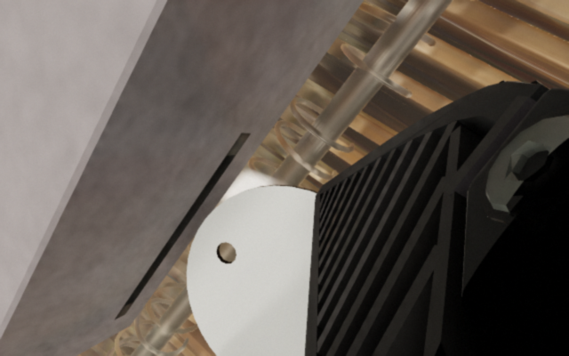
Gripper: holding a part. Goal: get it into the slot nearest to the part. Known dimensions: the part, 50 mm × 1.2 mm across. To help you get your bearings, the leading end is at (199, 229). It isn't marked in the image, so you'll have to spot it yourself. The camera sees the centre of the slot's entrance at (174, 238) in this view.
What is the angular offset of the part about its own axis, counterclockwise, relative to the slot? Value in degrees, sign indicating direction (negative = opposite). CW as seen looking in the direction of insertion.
-2
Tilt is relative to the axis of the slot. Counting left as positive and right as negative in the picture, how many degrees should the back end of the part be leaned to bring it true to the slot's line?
10°
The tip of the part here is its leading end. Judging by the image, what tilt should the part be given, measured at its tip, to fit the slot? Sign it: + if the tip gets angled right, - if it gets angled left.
10°
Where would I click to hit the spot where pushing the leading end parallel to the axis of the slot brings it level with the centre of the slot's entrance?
(192, 222)
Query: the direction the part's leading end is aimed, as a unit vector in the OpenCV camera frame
[-0.80, -0.56, 0.20]
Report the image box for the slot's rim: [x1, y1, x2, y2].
[124, 154, 235, 306]
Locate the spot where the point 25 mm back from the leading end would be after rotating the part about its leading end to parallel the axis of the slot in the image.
(270, 312)
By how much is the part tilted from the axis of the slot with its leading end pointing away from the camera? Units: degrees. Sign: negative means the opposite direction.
-1
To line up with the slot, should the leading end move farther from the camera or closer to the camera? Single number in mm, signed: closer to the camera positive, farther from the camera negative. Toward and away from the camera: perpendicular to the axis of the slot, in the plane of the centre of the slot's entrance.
0
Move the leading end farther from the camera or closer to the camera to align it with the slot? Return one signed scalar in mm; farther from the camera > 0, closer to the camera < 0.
0
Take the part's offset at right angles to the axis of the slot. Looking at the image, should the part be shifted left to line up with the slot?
Yes
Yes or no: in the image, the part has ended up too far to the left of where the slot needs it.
No
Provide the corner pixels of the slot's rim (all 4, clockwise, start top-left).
(227, 155), (235, 154), (133, 301), (124, 306)
